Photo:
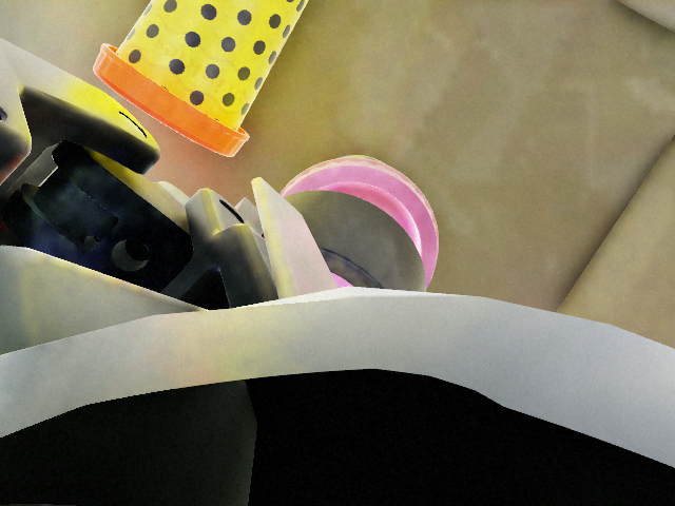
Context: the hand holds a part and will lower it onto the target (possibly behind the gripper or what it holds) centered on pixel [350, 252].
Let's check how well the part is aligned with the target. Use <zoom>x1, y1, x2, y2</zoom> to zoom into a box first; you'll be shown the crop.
<zoom>200, 60, 580, 440</zoom>
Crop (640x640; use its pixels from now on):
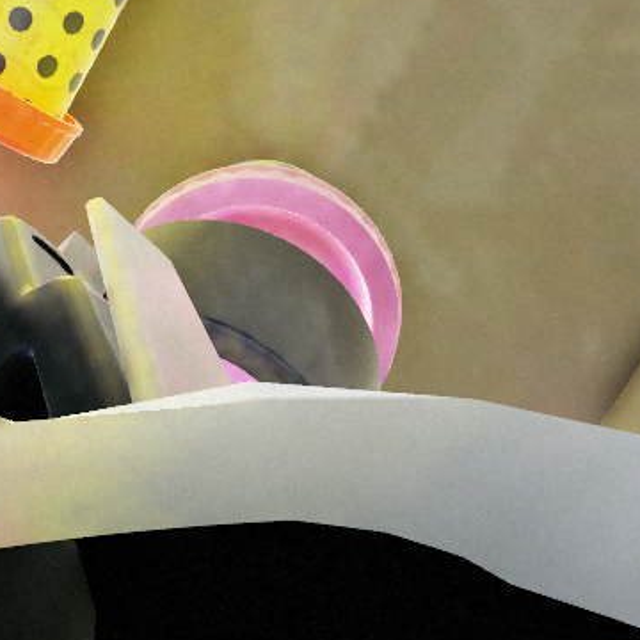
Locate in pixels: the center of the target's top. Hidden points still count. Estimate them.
(252, 324)
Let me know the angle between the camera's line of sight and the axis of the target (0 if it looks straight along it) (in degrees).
18
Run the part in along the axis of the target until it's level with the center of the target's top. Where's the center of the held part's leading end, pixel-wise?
(233, 299)
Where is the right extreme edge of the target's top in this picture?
(397, 348)
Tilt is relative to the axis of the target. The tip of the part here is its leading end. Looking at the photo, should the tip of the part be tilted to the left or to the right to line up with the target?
To the left.
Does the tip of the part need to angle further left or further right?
Further left
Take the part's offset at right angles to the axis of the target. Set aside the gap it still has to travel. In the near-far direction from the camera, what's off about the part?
It's too near the camera.
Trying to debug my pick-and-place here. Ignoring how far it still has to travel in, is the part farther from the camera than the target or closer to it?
Closer
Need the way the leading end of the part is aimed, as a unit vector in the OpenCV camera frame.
[0.24, -0.47, 0.85]
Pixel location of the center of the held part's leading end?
(219, 366)
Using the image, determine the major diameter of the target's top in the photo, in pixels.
294
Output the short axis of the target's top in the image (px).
278
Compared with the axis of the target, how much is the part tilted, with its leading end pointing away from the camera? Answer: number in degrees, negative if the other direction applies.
-12
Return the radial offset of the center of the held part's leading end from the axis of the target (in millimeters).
5.4
